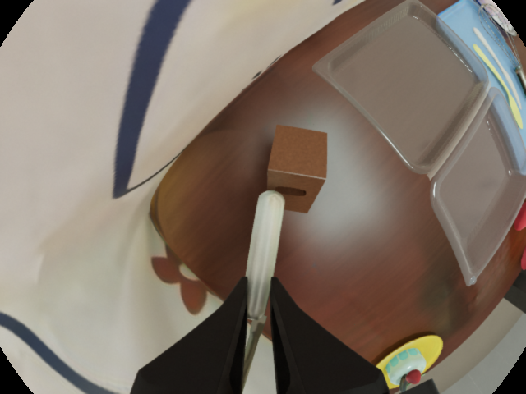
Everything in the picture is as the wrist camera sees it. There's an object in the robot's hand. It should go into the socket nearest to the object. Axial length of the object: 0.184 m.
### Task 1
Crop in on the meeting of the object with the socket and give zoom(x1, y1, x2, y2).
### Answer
zoom(220, 150, 330, 260)
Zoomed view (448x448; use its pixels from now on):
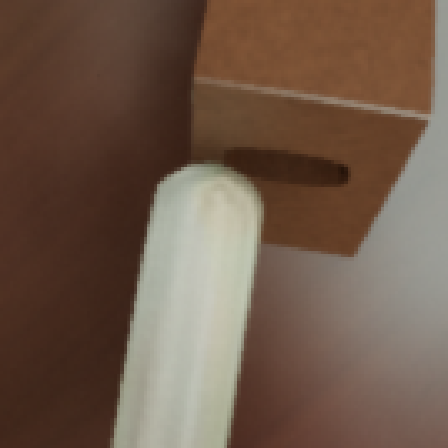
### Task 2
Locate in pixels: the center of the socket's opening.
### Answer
(286, 168)
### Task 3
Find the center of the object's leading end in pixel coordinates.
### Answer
(215, 169)
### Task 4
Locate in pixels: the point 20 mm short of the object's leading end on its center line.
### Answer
(197, 275)
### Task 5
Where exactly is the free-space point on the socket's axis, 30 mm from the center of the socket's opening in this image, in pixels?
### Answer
(260, 348)
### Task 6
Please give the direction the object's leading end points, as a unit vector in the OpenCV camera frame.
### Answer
[0.16, -0.81, 0.57]
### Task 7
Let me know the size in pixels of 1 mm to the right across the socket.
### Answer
6.2
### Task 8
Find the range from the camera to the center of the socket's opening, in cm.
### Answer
13.7 cm
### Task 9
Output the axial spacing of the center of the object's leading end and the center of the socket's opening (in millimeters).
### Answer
1
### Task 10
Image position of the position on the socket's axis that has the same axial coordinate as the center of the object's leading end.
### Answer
(285, 175)
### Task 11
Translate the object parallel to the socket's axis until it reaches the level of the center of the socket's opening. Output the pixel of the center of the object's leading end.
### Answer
(216, 162)
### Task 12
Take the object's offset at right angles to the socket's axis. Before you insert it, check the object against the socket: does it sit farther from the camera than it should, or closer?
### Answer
Farther
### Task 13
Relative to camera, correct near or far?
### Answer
Near
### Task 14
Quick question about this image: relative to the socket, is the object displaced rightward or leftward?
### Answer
It's displaced leftward.
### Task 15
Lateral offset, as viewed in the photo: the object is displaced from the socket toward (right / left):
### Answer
Left
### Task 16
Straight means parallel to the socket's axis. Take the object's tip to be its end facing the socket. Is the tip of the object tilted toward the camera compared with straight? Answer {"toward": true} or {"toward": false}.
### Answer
{"toward": false}
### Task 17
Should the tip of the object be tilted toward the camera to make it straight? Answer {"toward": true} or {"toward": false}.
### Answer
{"toward": true}
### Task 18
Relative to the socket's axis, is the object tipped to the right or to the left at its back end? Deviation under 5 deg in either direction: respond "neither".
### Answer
neither
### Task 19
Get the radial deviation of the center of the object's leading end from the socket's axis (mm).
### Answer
12
